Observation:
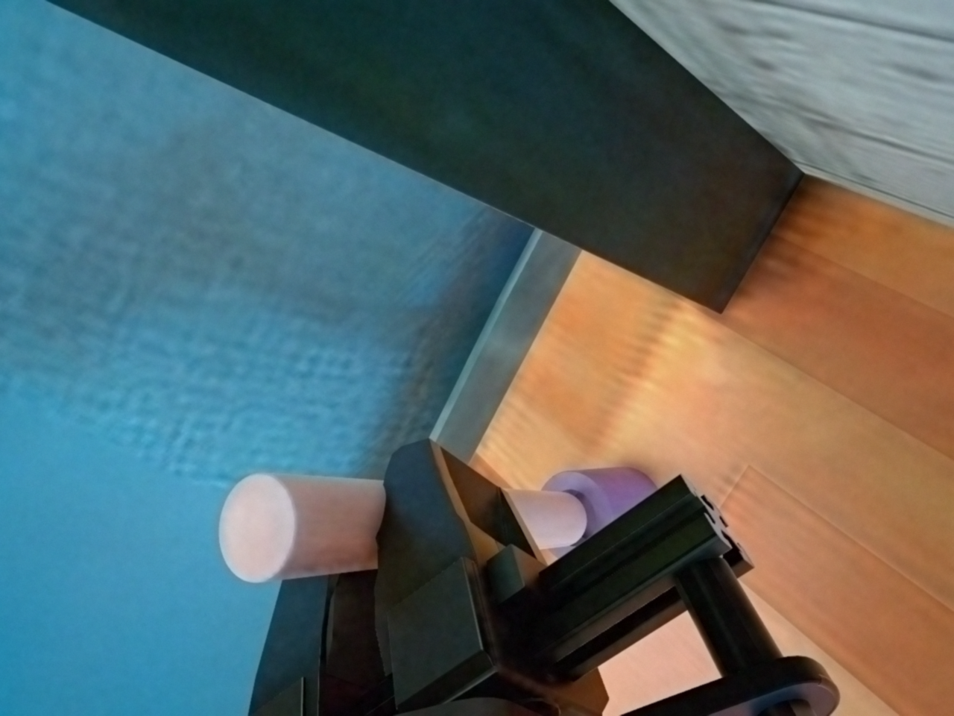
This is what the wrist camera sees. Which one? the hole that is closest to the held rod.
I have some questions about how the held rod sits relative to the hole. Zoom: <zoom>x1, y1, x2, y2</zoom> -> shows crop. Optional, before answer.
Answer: <zoom>460, 420, 630, 590</zoom>
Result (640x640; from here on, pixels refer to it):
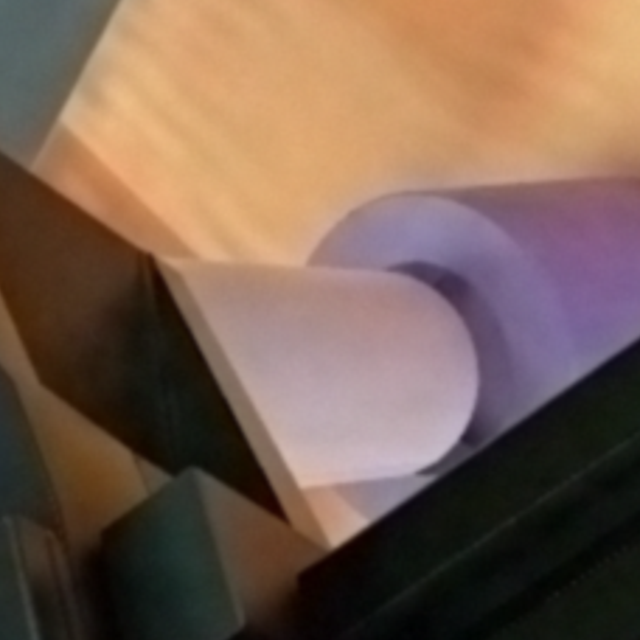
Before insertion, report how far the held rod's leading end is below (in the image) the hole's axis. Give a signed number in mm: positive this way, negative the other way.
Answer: 0.0
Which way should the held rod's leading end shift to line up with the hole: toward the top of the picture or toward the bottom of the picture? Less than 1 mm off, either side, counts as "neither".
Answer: neither
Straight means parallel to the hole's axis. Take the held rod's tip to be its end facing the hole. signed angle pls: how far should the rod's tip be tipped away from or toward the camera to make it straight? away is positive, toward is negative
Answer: -14.3°
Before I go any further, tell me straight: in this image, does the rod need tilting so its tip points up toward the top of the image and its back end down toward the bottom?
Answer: Yes
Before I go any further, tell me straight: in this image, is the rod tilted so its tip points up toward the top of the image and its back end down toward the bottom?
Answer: No
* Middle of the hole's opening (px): (421,367)
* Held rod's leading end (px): (385,373)
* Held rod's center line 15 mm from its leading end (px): (306,375)
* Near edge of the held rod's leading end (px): (478,359)
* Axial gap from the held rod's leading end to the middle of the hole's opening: 5.3 mm
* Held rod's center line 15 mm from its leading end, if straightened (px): (264,393)
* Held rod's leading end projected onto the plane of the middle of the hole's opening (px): (424,366)
